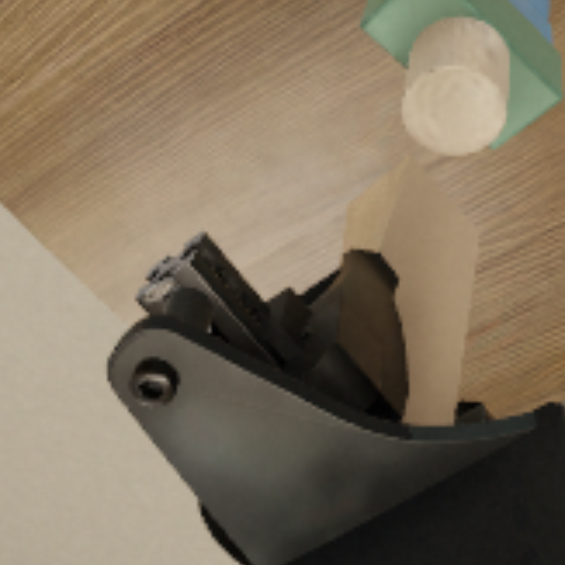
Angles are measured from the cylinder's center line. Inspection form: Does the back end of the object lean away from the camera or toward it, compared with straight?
The back end leans 13° toward the camera.
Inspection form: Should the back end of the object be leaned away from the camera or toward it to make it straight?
The back end should be leaned 13° away from the camera.
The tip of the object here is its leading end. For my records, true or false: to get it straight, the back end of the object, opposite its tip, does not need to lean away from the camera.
False
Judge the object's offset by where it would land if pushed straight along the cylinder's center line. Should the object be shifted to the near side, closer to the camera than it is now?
Yes
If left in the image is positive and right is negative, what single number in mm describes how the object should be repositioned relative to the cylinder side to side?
-6.1 mm
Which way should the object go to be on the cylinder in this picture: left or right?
right
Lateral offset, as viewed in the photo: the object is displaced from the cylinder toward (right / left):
Left
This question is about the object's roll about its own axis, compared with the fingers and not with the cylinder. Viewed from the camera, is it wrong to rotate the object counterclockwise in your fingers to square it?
Yes
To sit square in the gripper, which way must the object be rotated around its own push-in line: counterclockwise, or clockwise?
It must be rotated clockwise, by 6 degrees.
